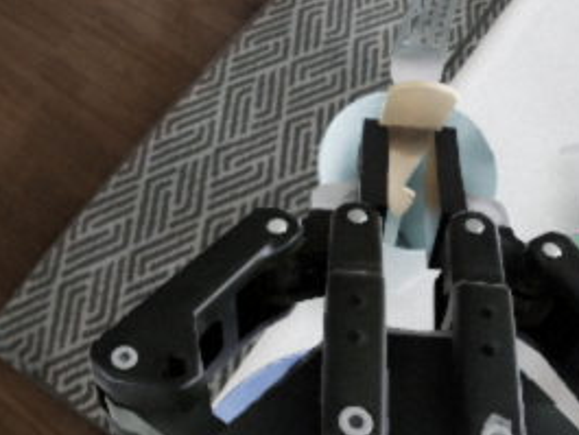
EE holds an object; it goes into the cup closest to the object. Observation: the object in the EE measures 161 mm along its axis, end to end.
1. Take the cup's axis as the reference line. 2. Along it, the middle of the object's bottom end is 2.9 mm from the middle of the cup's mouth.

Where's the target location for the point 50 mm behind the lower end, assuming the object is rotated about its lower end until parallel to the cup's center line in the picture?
(389, 158)
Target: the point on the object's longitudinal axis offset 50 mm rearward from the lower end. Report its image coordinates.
(383, 187)
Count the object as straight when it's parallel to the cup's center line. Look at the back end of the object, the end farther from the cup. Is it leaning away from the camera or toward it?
Toward it
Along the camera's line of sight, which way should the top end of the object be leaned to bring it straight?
Away from the camera
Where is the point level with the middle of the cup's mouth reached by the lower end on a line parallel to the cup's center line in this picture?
(371, 214)
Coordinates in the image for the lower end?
(372, 211)
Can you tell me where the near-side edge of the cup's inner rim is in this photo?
(383, 243)
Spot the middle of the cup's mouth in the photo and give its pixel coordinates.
(410, 166)
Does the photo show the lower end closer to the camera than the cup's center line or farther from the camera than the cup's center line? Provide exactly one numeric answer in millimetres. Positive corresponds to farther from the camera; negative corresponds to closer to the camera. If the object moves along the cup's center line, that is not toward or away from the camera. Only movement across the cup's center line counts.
-30.9
